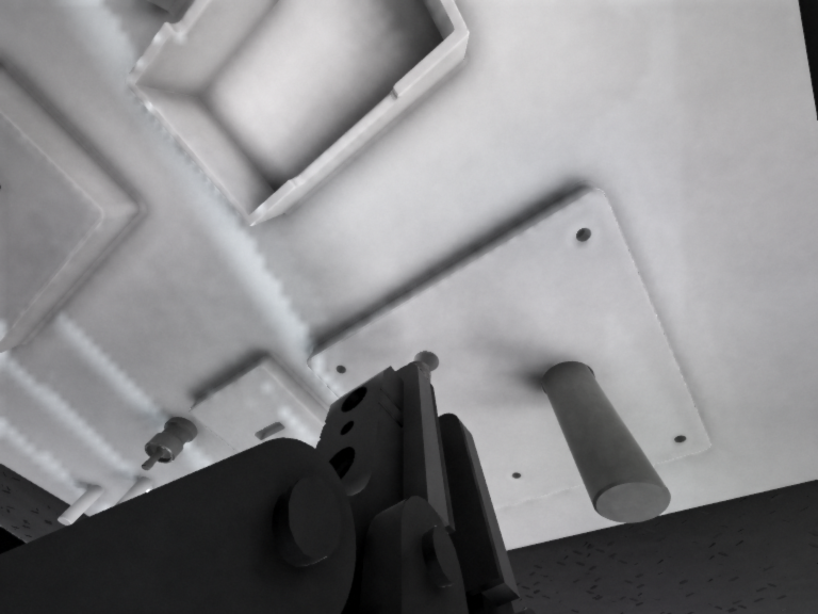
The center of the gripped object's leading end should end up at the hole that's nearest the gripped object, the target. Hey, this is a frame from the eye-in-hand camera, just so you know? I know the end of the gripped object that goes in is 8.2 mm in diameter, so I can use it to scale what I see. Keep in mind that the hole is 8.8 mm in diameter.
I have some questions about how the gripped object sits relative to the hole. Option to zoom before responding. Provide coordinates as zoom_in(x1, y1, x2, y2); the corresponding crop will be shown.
zoom_in(370, 290, 480, 400)
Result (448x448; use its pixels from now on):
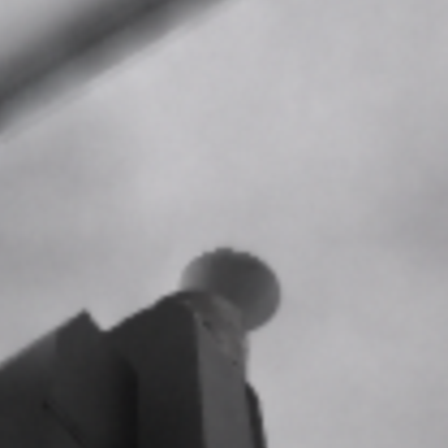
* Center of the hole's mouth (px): [228, 293]
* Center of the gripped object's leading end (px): [194, 333]
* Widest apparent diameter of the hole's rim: 102 px
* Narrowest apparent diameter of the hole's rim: 83 px
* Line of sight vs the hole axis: 37°
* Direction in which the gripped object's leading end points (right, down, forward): [0.08, -0.42, 0.90]
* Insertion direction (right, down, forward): [0.10, -0.45, 0.89]
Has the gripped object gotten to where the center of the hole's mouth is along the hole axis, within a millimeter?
No
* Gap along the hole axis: 13.8 mm
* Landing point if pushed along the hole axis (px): [206, 229]
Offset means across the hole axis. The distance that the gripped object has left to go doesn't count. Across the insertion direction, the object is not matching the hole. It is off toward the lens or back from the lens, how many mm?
Toward the lens, 6.4 mm.
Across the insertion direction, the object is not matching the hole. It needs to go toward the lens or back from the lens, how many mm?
Back from the lens, 6.4 mm.
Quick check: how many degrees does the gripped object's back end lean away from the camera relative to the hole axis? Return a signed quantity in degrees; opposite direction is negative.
-2
